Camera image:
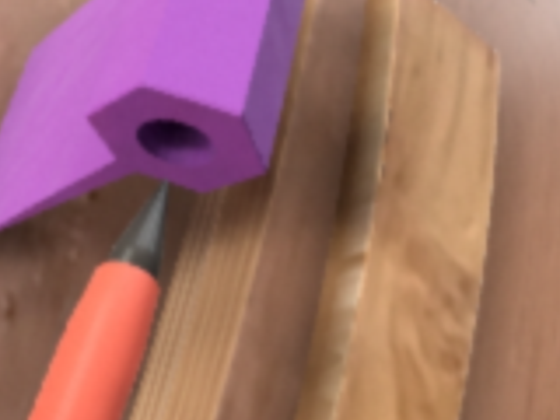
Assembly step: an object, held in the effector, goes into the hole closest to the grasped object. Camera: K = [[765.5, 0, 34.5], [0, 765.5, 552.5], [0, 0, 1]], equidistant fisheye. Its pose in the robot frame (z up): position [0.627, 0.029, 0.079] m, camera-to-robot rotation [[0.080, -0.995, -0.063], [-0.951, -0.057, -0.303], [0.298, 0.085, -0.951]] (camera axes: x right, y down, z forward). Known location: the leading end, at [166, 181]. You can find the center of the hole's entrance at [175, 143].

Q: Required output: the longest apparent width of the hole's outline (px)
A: 82 px
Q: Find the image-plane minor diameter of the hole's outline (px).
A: 42 px
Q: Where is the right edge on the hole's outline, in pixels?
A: [215, 156]
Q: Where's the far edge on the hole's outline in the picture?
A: [170, 163]
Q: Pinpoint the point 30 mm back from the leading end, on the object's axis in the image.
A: [79, 410]
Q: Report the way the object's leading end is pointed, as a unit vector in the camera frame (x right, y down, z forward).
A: [0.35, -0.94, 0.04]
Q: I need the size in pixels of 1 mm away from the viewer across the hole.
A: 4.4
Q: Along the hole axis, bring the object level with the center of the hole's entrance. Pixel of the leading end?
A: [176, 145]
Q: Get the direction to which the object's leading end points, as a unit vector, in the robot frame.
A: [0.96, -0.29, -0.01]
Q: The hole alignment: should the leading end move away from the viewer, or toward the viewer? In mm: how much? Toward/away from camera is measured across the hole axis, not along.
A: Toward, 0.4 mm
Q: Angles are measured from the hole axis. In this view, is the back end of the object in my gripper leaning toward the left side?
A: Yes
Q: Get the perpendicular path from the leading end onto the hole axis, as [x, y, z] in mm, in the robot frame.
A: [0.1, 0.3, 0.3]
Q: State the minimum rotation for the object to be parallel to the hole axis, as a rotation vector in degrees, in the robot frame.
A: [0, -1, 4]
